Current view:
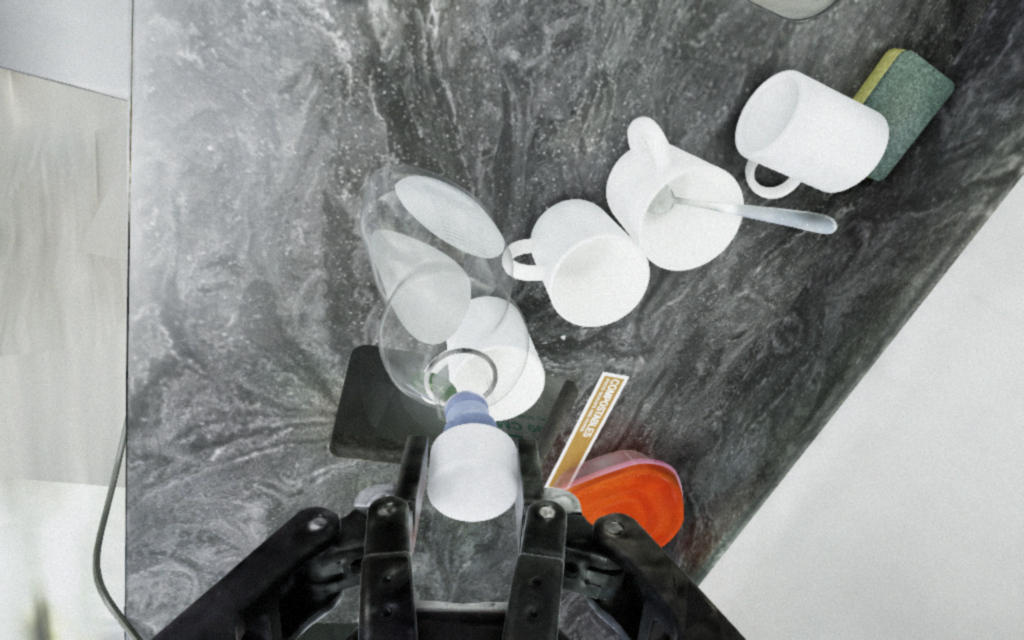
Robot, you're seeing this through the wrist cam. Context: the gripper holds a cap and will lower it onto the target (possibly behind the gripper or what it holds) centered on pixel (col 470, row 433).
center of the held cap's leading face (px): (473, 455)
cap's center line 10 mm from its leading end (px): (473, 476)
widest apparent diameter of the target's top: 54 px
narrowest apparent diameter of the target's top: 40 px
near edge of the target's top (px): (467, 412)
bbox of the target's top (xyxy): [443, 412, 497, 453]
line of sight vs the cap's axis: 46°
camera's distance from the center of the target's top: 21.0 cm
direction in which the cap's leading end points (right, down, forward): [-0.04, -0.53, 0.85]
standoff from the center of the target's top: 9.0 mm
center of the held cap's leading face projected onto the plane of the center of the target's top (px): (471, 437)
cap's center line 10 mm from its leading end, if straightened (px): (477, 475)
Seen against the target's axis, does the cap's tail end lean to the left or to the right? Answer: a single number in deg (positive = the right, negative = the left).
-8
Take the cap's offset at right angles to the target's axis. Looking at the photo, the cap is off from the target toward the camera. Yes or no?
No
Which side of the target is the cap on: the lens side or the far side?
the far side
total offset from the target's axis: 2.3 mm
